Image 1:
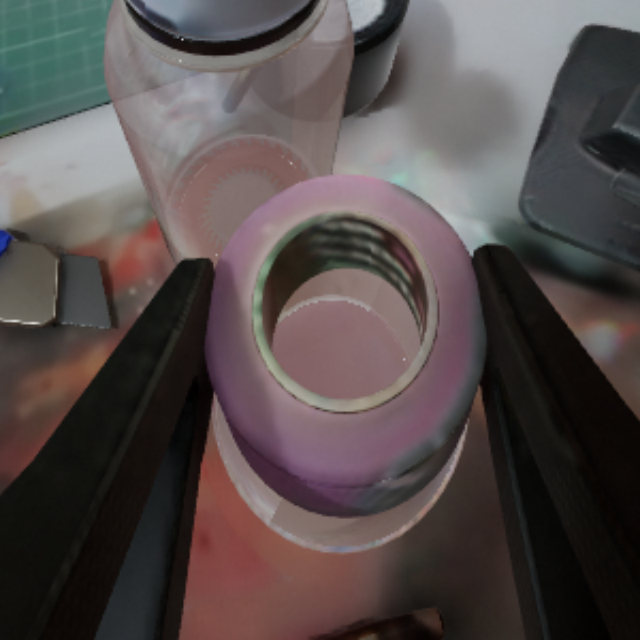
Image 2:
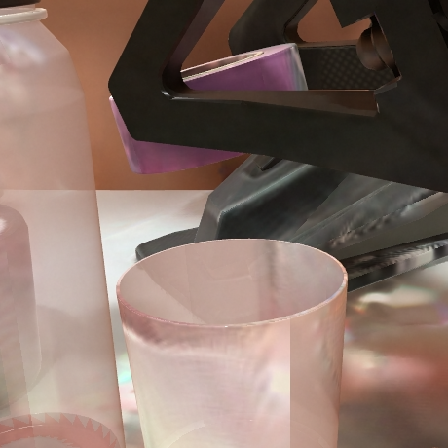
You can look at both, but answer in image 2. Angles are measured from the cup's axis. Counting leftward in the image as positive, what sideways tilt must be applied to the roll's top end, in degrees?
-12°
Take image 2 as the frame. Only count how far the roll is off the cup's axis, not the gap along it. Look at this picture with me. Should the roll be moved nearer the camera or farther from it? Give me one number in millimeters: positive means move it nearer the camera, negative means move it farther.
-1.1 mm
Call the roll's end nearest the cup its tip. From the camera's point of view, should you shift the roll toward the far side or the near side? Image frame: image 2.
The far side
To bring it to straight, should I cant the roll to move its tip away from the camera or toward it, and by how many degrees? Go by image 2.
Tip away from the camera, 4°
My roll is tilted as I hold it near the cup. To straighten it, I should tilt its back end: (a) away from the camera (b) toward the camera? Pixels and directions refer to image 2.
b
